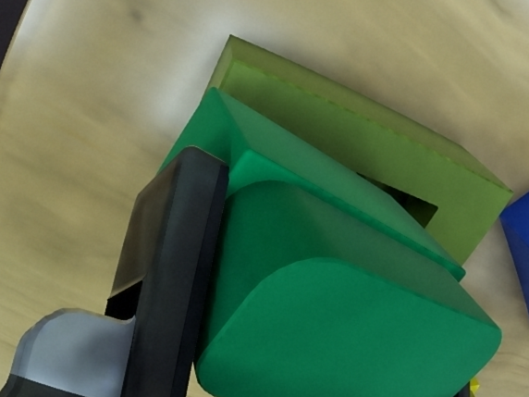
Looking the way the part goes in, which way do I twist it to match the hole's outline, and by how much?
Counterclockwise, 11°
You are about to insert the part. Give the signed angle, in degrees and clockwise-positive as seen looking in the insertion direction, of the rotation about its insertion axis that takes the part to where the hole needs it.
-11°
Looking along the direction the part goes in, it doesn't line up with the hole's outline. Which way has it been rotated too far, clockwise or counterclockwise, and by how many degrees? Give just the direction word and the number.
clockwise 11
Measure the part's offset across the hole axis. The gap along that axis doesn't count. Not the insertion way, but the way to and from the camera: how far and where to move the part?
18 mm farther from the camera
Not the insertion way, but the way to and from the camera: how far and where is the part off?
18 mm too close to the camera
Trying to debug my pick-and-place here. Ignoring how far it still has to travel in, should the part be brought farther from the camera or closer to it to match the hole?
Farther
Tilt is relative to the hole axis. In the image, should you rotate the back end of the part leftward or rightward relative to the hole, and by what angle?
Leftward, 9°
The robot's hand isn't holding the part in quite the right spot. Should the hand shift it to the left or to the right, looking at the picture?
It should shift it to the right.
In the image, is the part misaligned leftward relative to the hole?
Yes
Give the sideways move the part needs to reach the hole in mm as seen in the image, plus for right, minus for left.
+11 mm
